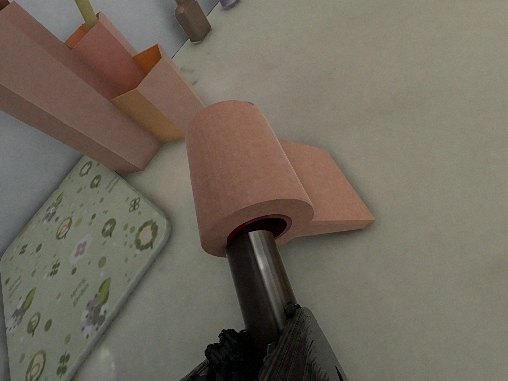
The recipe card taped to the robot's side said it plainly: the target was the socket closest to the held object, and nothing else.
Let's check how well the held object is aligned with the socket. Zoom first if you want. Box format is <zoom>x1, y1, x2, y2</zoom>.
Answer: <zoom>190, 191, 380, 381</zoom>
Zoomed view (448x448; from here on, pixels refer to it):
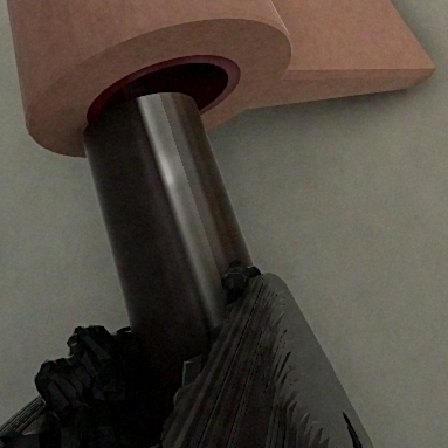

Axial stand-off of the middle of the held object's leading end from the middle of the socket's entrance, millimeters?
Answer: 0 mm

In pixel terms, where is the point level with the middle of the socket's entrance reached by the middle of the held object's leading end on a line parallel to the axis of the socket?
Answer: (139, 121)

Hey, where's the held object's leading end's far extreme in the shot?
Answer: (147, 142)

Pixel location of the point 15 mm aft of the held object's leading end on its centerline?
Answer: (172, 226)

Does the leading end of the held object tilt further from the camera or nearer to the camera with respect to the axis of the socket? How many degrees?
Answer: further, 0.4°

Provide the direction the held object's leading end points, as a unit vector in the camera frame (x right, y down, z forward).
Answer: [-0.29, -0.77, 0.57]

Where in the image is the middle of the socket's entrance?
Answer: (165, 99)

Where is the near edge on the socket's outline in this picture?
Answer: (158, 69)

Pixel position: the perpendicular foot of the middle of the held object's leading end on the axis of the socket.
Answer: (166, 101)

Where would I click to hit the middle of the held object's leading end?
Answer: (140, 123)

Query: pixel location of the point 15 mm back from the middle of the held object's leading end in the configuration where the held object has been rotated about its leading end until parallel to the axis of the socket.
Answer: (170, 227)

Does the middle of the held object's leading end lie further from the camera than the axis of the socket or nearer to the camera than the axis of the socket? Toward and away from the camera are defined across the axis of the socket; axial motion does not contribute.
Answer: further

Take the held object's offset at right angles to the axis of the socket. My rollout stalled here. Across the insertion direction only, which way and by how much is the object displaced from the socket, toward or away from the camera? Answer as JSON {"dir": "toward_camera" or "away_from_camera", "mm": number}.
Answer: {"dir": "away_from_camera", "mm": 5}
